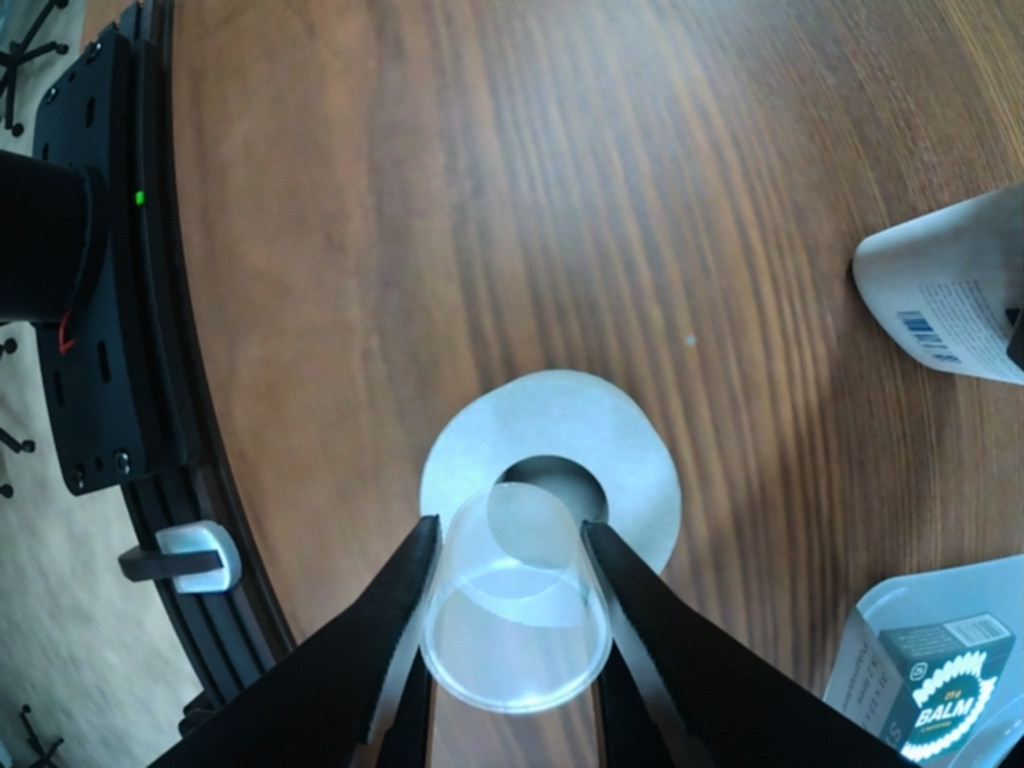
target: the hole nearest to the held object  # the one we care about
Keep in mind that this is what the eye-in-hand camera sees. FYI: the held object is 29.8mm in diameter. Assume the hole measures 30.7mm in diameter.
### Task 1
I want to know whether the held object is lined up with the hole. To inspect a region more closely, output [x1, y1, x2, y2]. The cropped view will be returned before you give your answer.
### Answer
[390, 400, 740, 750]
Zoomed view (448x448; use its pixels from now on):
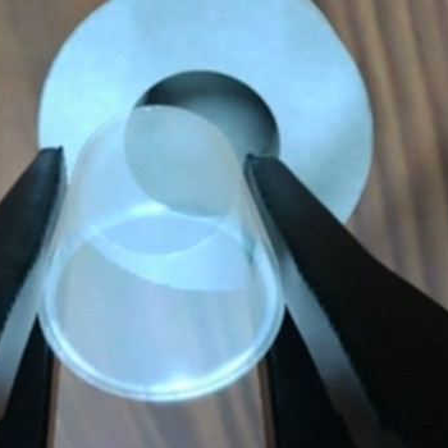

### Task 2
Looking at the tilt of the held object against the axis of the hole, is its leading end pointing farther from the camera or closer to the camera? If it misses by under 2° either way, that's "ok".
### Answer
Farther

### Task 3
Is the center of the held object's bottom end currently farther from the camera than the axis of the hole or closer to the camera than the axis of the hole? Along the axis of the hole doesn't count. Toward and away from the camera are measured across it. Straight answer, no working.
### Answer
Farther

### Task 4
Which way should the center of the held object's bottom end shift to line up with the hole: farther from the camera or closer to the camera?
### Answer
Closer

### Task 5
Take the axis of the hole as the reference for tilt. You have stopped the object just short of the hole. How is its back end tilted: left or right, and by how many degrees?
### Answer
Right, 9°
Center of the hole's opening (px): x=201, y=146
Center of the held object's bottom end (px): x=157, y=185
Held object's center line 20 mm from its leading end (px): x=159, y=234
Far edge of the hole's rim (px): x=177, y=212
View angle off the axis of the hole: 20°
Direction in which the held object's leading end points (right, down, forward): [-0.01, -0.07, 1.00]
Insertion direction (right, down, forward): [0.16, -0.08, 0.98]
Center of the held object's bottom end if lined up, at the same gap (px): x=193, y=172
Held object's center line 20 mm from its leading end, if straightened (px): x=135, y=236
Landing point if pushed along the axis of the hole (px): x=168, y=158
